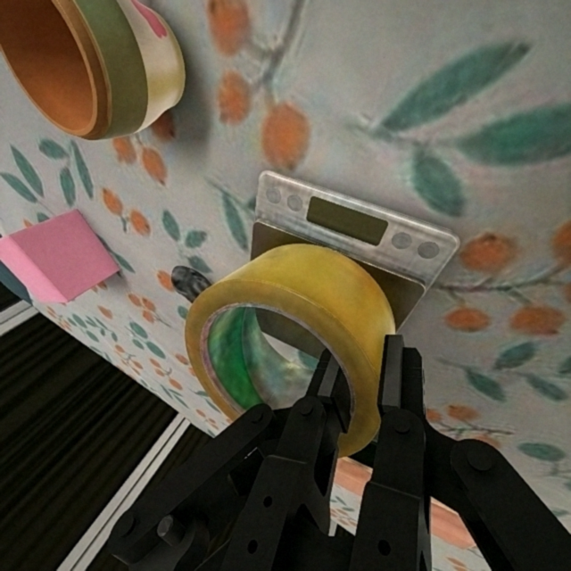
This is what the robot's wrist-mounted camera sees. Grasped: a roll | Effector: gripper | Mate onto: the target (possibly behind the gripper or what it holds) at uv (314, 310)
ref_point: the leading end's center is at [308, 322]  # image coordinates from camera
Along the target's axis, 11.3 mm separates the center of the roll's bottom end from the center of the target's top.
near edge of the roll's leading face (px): [345, 255]
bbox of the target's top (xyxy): [244, 217, 431, 381]
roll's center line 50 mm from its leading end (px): [270, 376]
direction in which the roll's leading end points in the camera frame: [0.42, -0.40, 0.81]
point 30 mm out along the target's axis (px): [296, 343]
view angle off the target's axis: 47 deg
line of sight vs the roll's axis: 39 deg
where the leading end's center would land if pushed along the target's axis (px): [314, 310]
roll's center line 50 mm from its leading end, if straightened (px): [271, 390]
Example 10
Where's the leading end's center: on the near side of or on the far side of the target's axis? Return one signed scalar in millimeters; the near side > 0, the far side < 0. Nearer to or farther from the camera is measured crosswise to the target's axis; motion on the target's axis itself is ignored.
-0.5
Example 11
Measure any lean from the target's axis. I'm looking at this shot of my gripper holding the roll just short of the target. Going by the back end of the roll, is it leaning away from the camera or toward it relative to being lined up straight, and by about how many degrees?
Toward the camera, 11°
